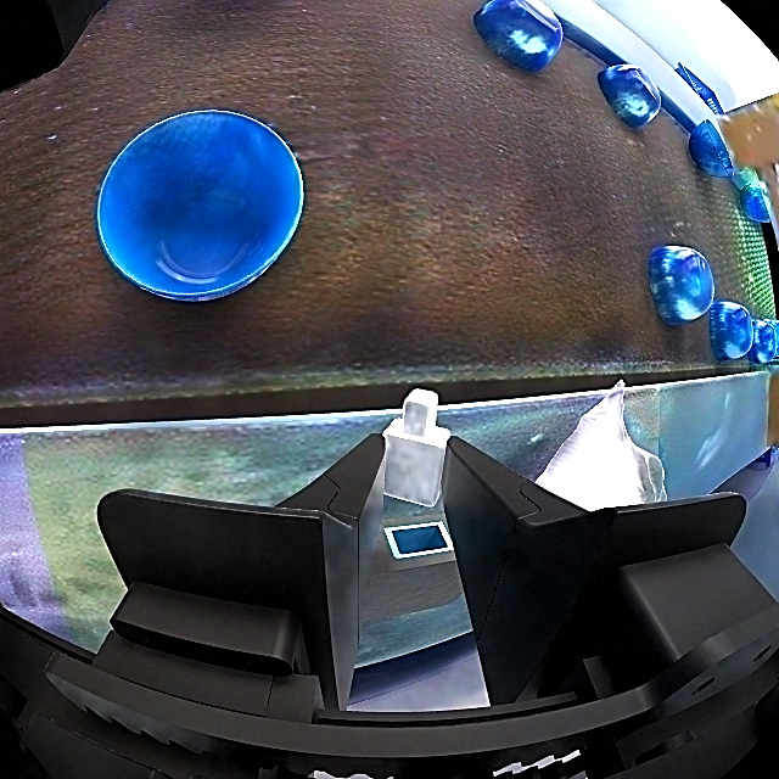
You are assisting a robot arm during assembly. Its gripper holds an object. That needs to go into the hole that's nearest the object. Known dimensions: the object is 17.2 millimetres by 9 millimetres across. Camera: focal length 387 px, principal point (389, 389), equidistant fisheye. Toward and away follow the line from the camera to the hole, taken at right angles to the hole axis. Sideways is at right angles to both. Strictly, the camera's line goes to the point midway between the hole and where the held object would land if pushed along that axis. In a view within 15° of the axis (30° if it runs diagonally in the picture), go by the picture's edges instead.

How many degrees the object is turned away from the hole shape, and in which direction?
41.0° clockwise
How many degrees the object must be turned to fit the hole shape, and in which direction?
41.0° counterclockwise
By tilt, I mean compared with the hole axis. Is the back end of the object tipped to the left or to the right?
left
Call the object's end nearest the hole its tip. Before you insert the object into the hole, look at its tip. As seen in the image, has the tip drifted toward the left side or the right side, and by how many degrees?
The right side, 14.4 degrees
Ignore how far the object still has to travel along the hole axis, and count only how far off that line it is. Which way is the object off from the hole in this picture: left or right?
left
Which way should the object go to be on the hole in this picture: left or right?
right
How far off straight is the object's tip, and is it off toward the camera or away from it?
4.5°, toward the camera
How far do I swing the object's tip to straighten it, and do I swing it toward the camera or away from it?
4.5°, away from the camera
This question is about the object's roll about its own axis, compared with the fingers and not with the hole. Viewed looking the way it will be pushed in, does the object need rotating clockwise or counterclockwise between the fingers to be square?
counterclockwise
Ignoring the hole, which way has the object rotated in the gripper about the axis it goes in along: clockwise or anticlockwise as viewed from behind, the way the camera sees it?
clockwise
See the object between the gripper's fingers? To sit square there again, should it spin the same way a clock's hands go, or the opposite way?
It should spin the opposite way to a clock's hands, by 22.6°.
